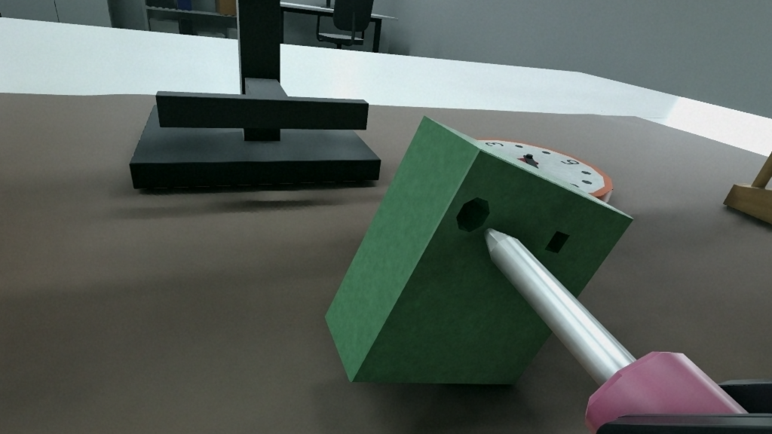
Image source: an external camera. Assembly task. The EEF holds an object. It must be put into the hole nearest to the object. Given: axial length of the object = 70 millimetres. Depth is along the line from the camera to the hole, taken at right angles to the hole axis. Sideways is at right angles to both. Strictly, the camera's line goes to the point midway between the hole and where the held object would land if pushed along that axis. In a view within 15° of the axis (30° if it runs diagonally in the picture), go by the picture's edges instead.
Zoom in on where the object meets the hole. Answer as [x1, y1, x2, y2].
[450, 160, 640, 350]
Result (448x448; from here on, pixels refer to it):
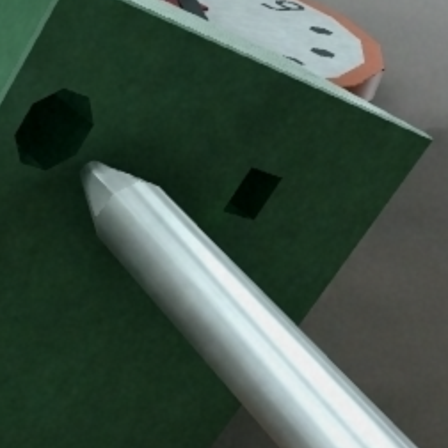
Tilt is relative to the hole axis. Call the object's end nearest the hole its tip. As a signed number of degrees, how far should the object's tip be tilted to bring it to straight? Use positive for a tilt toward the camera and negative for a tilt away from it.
-4°
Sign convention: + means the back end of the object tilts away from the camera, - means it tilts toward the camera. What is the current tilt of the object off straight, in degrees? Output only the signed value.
+4
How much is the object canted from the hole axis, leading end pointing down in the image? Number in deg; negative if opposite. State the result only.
-5
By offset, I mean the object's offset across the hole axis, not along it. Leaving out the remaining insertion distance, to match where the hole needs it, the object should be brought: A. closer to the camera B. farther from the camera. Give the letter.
A
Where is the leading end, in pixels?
(88, 168)
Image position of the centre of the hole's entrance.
(54, 130)
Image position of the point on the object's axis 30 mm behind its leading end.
(294, 392)
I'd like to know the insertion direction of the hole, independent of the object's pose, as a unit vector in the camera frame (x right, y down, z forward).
[-0.38, -0.47, 0.80]
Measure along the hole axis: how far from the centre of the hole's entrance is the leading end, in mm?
1 mm
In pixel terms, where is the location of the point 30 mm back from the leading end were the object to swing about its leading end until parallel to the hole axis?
(311, 360)
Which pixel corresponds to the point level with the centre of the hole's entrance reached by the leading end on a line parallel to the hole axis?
(81, 163)
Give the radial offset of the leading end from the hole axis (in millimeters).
6 mm
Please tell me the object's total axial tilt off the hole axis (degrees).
7°
